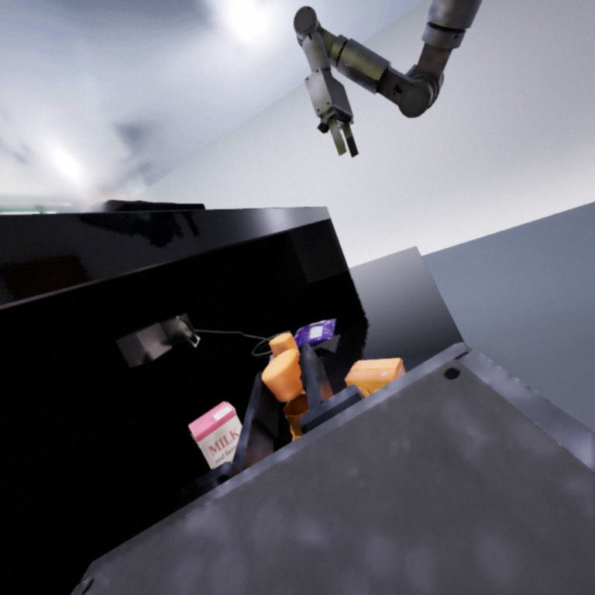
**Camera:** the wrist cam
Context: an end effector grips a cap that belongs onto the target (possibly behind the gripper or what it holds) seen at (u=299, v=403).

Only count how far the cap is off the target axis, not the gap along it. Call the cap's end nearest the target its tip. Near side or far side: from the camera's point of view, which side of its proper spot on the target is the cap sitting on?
Far side
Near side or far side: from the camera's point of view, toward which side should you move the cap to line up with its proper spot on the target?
Near side
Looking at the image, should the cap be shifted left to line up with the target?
Yes
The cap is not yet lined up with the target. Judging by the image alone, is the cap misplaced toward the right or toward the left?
Toward the right
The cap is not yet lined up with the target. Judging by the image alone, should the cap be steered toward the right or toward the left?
Toward the left
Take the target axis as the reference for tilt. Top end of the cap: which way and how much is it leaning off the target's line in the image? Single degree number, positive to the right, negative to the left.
-15.2°
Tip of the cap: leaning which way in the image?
Right
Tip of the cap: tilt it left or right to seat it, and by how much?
Left by 15.2°
